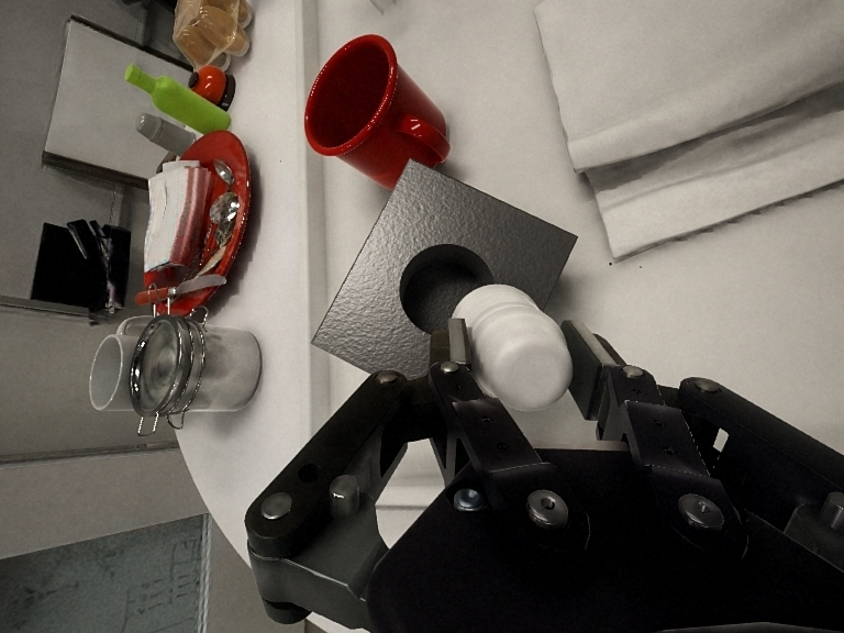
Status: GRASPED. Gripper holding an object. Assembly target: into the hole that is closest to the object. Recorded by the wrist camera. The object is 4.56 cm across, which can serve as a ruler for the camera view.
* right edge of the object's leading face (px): (542, 330)
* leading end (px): (495, 330)
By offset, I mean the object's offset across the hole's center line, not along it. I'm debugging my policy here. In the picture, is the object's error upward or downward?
Downward
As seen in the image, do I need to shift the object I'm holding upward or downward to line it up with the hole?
upward
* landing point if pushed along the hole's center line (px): (492, 332)
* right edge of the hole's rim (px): (495, 290)
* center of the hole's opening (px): (447, 290)
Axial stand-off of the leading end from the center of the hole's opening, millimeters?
Can't tell exactly from nearly end-on: probably 0 to 22 mm. A look from the side would settle it.
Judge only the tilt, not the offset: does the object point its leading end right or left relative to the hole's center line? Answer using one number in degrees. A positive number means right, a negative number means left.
0
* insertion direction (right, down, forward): [0.01, 0.14, 0.99]
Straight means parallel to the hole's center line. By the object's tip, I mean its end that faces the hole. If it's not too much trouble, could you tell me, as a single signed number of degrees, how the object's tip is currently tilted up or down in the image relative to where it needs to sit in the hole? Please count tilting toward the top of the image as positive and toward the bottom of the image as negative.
+17°
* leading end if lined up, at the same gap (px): (448, 286)
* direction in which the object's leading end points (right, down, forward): [0.02, -0.17, 0.99]
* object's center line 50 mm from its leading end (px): (516, 356)
